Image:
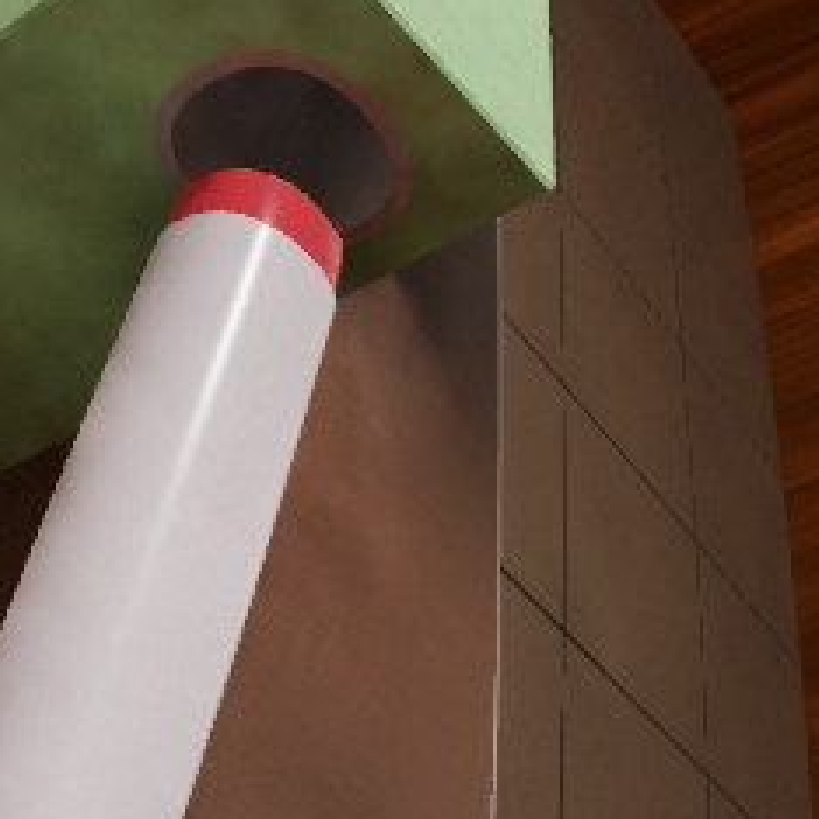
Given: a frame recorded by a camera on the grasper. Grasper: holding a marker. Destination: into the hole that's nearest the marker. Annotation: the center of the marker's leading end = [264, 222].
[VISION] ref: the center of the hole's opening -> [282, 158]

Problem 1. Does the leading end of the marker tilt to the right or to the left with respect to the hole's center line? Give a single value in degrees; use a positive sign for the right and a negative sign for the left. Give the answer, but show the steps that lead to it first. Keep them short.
Leading end at [264, 222]
50 mm back along its center line: [71, 781]
If it were straight, that would be at [174, 753]
The difference has a component of 100.2 px to the left
At about 15.35 px/mm, that's 100.2 / 15.35 = 6.5 mm
Its back end leans asin(6.5 / 50) = 7° that way, so its leading end points to the right
Answer: 7

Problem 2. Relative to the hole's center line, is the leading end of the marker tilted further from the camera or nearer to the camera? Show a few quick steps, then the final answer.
If it were straight, the marker would be seen about 42° from end-on
It's seen about 52° from end-on
Its back end leans 52 - 42 = 10° further from the camera, so its leading end points nearer to the camera
Answer: Nearer

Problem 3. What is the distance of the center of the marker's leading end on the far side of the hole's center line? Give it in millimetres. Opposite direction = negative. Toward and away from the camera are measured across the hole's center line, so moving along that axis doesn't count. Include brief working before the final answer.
Leading end at [264, 222], hole at [282, 158]
Gap along the axis ≈ 6.8 mm
Pushed straight in, it lands at [272, 169]
Its miss has a component of 13.0 px further from the camera
Scale that way ≈ 8.99 px/mm
Offset = 13.0 / 8.99 = 1.4 mm
Answer: 1.4

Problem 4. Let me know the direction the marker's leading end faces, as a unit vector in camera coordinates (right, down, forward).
[0.29, -0.77, 0.57]
